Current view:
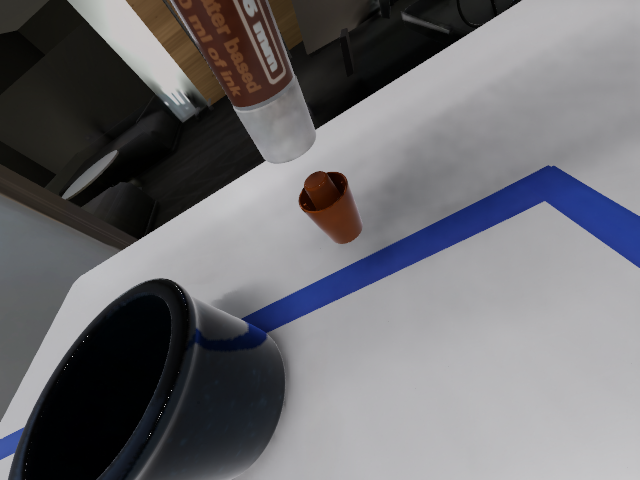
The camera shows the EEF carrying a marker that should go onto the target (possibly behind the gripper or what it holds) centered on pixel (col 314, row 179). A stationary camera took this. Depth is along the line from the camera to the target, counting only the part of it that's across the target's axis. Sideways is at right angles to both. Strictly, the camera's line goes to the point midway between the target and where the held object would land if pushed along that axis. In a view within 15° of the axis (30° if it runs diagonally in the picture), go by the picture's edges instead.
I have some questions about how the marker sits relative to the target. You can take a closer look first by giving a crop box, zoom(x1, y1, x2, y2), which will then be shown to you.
zoom(170, 40, 360, 230)
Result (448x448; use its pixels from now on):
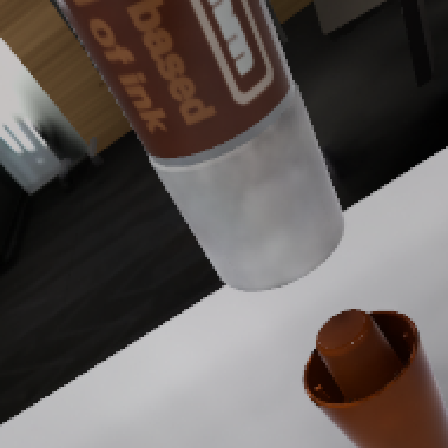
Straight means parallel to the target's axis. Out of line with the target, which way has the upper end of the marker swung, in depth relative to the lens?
Toward the lens
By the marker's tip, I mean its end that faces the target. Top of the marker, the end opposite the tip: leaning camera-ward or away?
Camera-ward
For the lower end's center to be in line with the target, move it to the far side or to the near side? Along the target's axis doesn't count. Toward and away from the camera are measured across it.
Near side
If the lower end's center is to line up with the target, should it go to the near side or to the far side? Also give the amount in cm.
Near side, 0.56 cm
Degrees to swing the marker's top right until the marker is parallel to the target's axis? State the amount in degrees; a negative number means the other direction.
-6.5
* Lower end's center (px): [280, 245]
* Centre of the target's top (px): [341, 328]
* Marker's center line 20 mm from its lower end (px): [202, 80]
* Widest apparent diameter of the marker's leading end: 137 px
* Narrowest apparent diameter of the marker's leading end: 74 px
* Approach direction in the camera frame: [0.43, 0.54, 0.73]
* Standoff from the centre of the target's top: 1.20 cm
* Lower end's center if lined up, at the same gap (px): [297, 258]
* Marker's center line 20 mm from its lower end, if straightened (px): [180, 87]
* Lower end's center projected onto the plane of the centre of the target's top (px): [323, 313]
